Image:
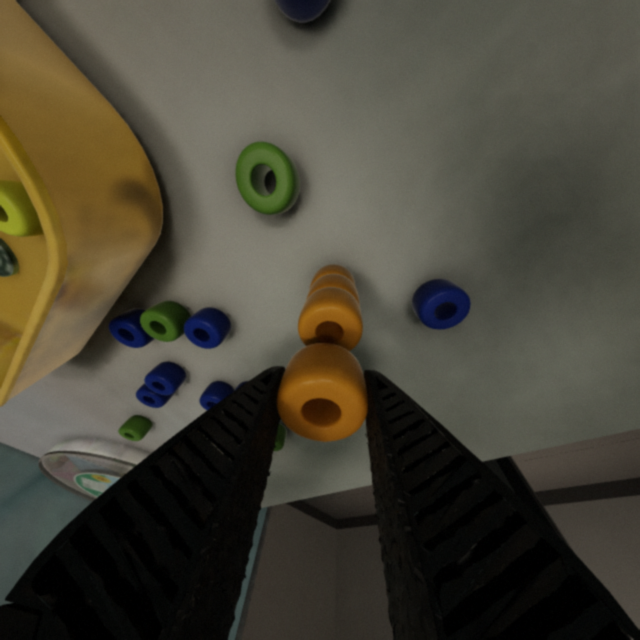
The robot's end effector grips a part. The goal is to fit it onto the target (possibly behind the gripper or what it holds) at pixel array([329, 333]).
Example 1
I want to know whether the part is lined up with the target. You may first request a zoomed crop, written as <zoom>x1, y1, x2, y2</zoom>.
<zoom>220, 270, 410, 460</zoom>
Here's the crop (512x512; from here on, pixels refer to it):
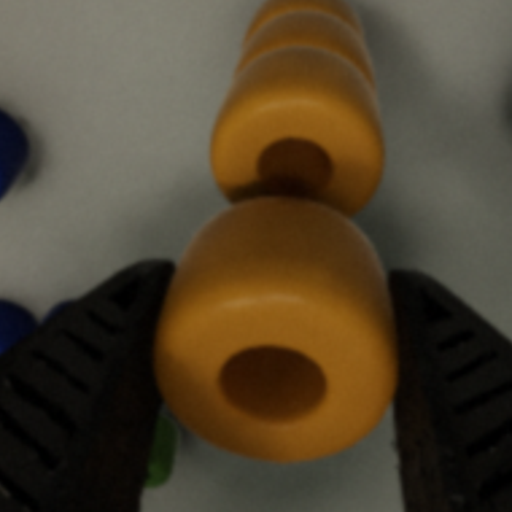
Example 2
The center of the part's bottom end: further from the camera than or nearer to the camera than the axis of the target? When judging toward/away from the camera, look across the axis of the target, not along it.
further
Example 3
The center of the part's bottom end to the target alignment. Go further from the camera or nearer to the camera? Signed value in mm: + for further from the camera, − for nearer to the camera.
-8.2
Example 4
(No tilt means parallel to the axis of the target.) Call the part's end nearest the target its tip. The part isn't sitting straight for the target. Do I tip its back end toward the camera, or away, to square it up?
Away
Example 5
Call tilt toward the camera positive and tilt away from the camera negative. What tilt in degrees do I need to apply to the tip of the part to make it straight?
+7.1°
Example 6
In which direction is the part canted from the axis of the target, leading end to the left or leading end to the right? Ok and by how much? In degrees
0.9° left
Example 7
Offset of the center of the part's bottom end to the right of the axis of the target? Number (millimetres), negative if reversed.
-0.4
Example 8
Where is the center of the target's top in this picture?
(294, 171)
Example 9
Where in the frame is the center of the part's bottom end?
(281, 272)
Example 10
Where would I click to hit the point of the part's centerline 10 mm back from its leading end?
(277, 325)
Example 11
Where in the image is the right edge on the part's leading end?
(377, 282)
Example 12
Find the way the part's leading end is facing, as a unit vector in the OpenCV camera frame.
[0.07, -0.41, 0.91]
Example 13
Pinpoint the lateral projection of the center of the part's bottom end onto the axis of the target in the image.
(289, 228)
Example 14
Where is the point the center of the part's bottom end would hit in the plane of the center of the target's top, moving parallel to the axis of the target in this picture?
(288, 213)
